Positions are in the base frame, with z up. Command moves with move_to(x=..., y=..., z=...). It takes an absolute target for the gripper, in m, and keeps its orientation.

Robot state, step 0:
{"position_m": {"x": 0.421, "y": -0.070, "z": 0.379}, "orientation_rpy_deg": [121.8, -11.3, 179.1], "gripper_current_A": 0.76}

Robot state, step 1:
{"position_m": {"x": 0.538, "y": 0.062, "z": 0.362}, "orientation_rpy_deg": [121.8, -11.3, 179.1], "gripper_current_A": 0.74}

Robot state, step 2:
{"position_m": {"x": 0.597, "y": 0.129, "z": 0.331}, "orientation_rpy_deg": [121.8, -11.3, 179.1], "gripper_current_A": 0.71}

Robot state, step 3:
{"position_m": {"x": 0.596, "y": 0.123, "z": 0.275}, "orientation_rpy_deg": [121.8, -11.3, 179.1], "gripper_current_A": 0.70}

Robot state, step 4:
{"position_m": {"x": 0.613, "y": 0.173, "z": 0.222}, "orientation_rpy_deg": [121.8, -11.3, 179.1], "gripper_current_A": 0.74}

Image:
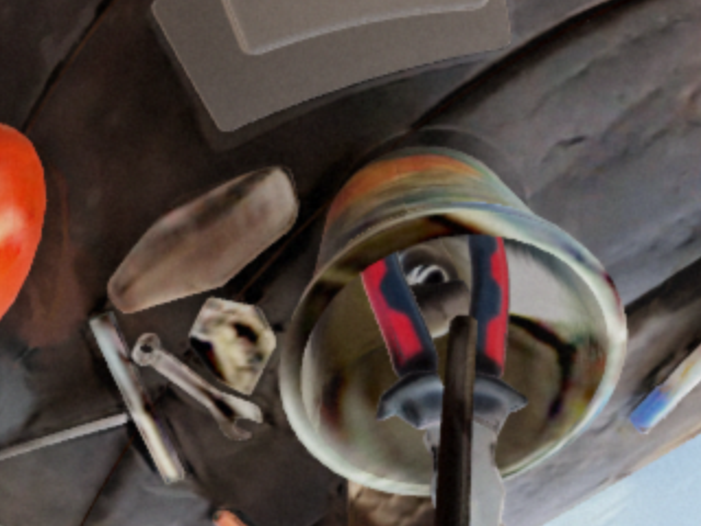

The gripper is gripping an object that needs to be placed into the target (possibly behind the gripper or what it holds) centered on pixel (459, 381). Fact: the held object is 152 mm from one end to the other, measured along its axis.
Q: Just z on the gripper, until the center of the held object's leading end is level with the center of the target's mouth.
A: move_to(x=0.613, y=0.173, z=0.218)
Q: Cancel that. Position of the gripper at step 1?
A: {"x": 0.538, "y": 0.062, "z": 0.362}
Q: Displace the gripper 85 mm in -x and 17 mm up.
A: move_to(x=0.528, y=0.173, z=0.239)
